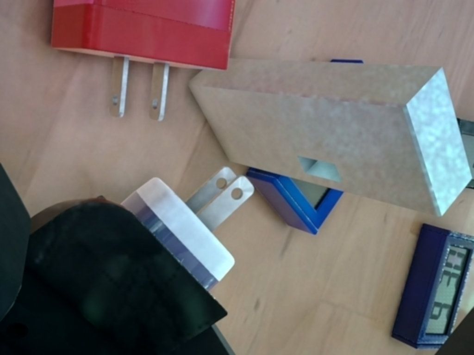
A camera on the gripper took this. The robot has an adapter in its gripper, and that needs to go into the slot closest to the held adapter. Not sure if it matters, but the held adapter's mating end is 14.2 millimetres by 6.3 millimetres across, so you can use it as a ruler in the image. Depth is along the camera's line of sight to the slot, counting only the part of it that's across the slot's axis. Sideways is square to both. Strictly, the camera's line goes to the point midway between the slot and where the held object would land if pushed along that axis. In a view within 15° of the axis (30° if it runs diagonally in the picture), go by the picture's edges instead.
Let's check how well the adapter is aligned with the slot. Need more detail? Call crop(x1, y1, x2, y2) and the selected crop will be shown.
crop(170, 30, 440, 300)
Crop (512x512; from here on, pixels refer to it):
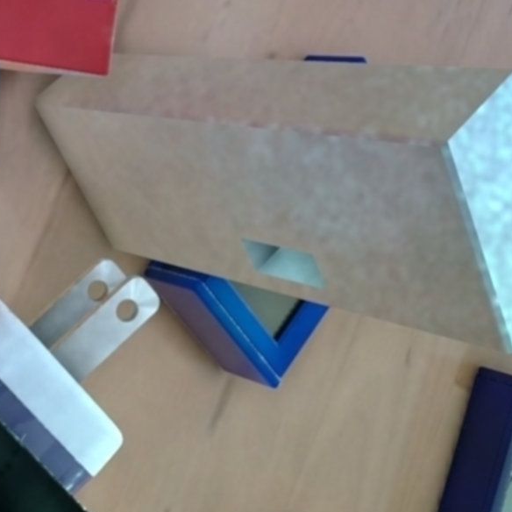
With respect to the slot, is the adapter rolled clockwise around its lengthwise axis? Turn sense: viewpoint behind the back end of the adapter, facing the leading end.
no
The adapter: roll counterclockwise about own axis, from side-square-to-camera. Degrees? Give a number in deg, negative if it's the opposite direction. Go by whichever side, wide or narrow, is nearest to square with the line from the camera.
-23
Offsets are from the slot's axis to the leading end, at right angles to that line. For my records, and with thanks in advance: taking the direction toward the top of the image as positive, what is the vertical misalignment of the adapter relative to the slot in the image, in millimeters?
+14.0 mm
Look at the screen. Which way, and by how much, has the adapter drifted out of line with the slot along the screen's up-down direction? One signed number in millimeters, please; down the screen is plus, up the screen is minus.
-14.0 mm
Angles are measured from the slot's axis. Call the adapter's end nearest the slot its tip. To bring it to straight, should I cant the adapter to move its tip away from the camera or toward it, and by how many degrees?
Tip away from the camera, 16°
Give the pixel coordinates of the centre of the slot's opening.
[283, 263]
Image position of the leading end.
[133, 277]
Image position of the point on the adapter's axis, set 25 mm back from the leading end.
[5, 396]
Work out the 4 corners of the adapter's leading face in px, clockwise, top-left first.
[105, 253], [138, 271], [164, 303], [129, 282]
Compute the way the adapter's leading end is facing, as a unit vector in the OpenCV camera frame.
[0.73, -0.67, 0.12]
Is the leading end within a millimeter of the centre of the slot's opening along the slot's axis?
no
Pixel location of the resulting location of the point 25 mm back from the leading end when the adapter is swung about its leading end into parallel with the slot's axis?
[11, 394]
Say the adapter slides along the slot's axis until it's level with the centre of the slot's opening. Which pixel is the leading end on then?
[218, 197]
